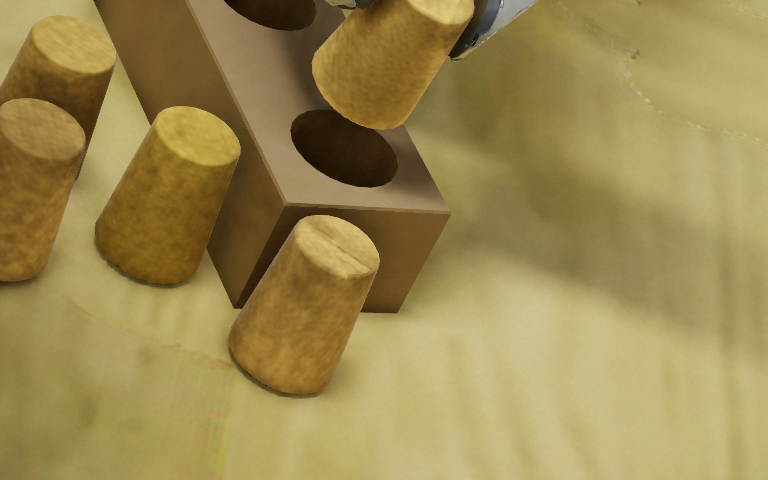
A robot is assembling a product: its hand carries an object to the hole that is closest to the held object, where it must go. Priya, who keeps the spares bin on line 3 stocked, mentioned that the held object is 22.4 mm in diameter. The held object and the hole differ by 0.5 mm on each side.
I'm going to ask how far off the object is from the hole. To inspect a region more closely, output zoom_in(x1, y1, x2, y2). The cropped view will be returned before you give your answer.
zoom_in(210, 0, 550, 340)
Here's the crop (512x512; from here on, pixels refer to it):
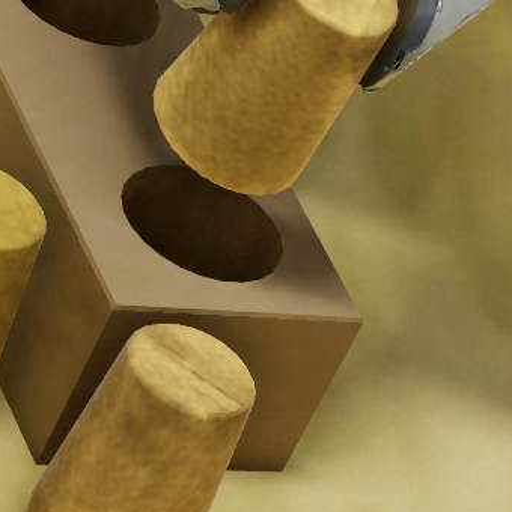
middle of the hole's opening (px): x=202, y=223

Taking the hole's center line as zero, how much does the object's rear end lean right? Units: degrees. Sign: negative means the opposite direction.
+9

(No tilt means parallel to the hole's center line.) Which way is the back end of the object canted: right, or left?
It's canted right.
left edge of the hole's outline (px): x=124, y=183
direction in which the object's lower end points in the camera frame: [-0.49, 0.59, 0.64]
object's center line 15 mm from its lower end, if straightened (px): x=269, y=44
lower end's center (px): x=225, y=131

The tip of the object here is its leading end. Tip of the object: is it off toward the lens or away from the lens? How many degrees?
Away from the lens, 6°

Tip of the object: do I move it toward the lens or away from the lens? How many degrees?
Toward the lens, 6°
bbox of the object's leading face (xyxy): [150, 65, 299, 198]
